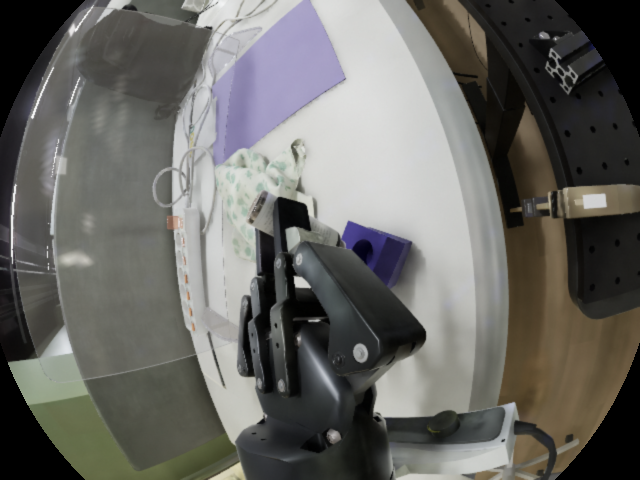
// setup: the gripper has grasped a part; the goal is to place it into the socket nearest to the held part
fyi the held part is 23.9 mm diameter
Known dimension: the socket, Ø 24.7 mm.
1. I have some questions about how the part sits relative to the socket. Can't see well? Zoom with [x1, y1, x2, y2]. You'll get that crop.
[240, 150, 420, 330]
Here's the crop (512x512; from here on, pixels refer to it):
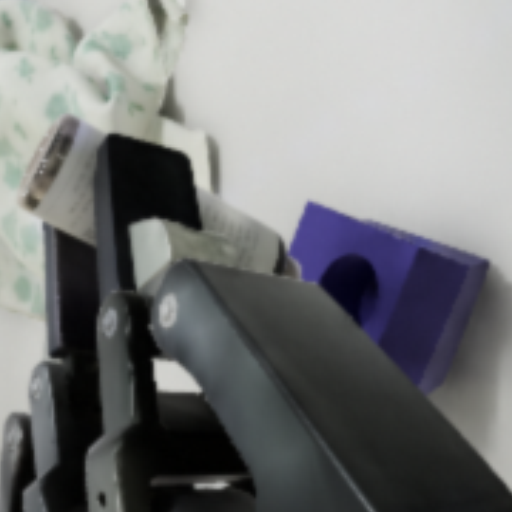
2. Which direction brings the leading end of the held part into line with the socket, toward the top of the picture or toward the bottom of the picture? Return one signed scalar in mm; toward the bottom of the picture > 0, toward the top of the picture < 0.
-2.3
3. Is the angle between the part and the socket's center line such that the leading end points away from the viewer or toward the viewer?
toward
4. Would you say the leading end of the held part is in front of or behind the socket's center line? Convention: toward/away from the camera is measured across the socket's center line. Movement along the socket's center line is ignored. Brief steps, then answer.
Leading end at [280, 286], socket at [345, 294]
Gap along the axis ≈ 28.3 mm
Pushed straight in, it lands at [352, 305]
Its miss has a component of 9.6 px toward the viewer
Scale that way ≈ 2.49 px/mm
Offset = 9.6 / 2.49 = 3.9 mm
=> in front
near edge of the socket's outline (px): [376, 302]
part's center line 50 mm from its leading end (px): [114, 197]
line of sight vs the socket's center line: 44°
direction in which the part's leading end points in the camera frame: [0.79, 0.42, 0.44]
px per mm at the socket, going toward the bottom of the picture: 3.4
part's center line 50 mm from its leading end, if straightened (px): [109, 242]
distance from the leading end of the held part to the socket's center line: 4.5 mm
